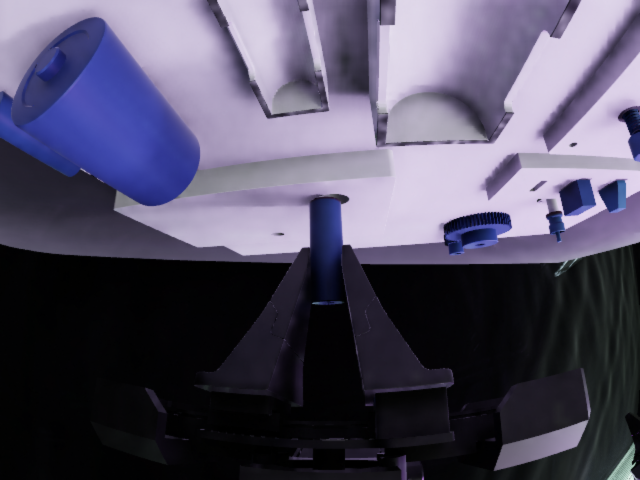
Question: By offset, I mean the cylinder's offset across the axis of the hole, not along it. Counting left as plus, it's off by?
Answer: 3.7 mm

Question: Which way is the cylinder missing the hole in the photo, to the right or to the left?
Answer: It's missing it to the left.

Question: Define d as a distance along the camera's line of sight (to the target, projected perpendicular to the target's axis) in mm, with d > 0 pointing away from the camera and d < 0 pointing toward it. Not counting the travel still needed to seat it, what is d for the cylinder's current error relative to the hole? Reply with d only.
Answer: -2.6

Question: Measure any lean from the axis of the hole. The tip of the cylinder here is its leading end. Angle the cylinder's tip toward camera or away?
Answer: toward
